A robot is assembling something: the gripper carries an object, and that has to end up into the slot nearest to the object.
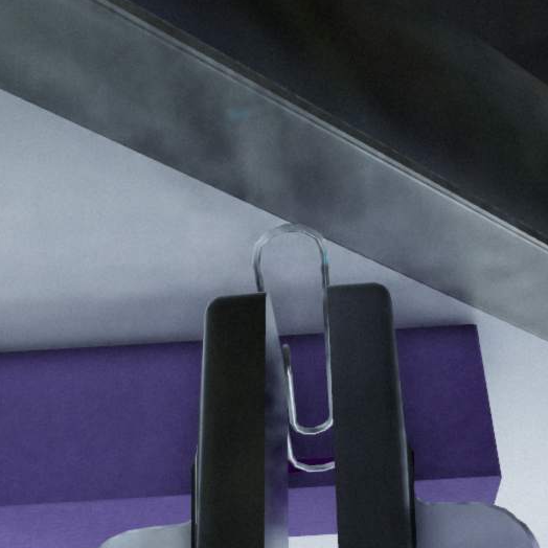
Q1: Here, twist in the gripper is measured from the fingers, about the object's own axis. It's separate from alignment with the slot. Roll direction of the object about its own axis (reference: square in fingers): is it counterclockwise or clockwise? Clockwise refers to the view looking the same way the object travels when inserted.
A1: counterclockwise
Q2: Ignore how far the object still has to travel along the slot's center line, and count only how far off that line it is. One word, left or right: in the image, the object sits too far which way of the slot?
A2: right
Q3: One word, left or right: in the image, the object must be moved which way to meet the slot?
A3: left
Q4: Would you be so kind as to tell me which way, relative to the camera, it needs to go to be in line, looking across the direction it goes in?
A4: Away from the camera
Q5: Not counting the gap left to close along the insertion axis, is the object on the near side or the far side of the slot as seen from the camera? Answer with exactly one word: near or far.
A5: near
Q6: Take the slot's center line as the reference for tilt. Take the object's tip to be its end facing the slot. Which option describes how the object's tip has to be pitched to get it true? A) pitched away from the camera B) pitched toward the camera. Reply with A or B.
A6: A
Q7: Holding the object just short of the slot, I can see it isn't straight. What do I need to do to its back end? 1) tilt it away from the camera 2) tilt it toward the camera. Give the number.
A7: 2
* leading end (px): [323, 470]
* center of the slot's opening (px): [307, 465]
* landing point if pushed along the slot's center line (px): [323, 472]
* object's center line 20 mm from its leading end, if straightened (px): [314, 407]
